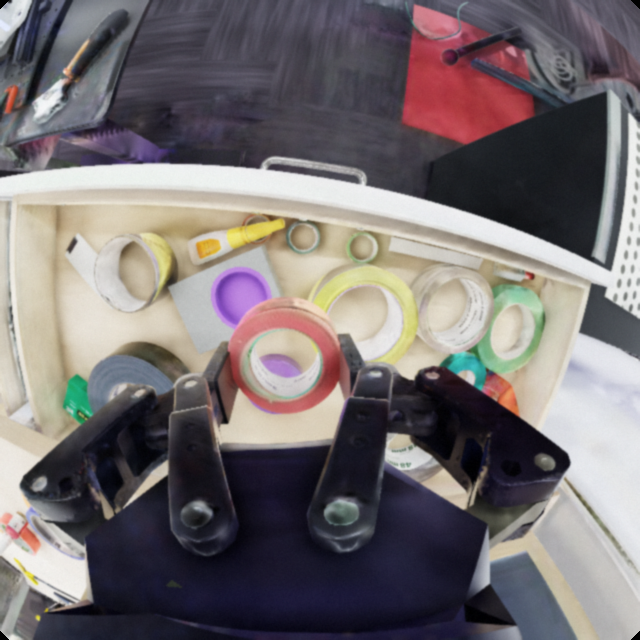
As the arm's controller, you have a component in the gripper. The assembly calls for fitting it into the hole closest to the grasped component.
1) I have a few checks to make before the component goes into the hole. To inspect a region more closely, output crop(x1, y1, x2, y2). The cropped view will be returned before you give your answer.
crop(160, 180, 440, 460)
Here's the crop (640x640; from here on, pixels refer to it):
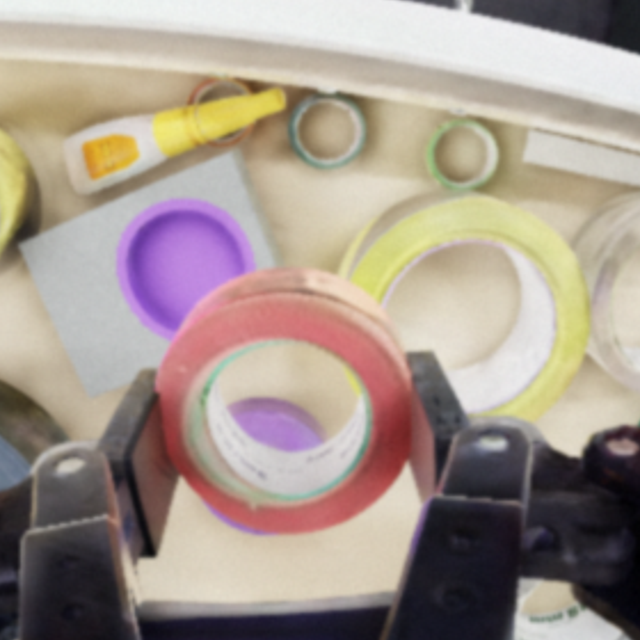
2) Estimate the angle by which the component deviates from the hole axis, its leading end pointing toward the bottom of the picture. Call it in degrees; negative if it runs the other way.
-4
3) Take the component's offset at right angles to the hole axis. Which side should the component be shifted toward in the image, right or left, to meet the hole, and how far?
Left, 55 mm
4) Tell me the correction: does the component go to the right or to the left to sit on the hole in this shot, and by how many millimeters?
To the left, 55 millimeters
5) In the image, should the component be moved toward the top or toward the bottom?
Bottom
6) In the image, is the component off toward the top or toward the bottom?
Top
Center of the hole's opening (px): (184,272)
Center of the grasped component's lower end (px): (289,385)
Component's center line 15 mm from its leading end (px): (288,419)
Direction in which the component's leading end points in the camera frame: [-0.08, -0.34, 0.94]
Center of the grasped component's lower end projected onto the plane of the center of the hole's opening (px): (306,246)
